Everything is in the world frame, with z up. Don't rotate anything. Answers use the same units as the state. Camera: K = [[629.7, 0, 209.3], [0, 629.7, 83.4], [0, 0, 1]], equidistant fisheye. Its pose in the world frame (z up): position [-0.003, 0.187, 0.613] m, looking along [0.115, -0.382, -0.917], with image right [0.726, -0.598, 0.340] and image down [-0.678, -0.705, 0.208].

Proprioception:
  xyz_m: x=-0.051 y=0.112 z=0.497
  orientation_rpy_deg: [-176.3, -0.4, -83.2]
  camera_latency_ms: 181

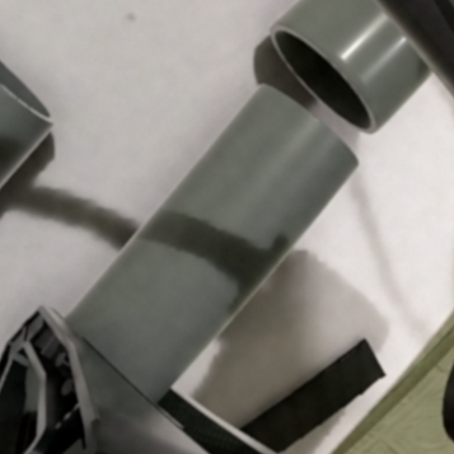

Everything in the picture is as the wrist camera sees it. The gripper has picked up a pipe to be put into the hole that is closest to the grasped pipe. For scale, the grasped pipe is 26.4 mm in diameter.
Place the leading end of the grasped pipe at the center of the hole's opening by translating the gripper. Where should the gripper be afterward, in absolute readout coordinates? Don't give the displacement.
x=-0.042 y=0.115 z=0.493
